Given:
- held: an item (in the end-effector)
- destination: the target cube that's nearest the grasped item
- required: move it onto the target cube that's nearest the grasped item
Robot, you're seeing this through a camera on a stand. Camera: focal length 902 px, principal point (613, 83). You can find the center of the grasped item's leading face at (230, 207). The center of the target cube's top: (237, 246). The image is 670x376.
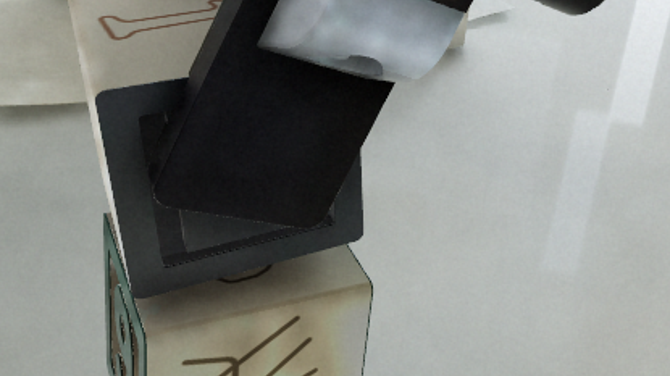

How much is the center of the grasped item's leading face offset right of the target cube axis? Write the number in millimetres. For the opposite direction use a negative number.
-1.1
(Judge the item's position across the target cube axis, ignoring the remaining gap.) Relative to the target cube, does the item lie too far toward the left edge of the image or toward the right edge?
It lies too far toward the left edge.
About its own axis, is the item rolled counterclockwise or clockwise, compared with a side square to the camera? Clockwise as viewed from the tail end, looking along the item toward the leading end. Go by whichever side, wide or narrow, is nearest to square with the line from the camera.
Counterclockwise
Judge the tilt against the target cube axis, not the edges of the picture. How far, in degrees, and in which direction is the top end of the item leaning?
6° to the left
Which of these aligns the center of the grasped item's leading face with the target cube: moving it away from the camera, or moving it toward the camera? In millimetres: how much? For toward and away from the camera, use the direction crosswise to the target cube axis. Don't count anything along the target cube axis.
Toward, 4.7 mm
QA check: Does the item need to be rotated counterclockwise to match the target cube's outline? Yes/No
Yes
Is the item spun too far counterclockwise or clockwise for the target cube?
Clockwise
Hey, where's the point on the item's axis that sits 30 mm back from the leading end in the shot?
(209, 24)
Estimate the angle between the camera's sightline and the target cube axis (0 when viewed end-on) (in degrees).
53°
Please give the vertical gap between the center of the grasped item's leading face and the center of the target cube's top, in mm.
3.6 mm
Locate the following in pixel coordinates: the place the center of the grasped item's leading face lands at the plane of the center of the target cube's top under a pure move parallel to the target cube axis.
(229, 227)
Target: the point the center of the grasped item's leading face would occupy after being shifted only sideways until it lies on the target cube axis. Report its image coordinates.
(238, 226)
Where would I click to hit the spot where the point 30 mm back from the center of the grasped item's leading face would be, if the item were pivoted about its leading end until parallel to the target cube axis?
(235, 22)
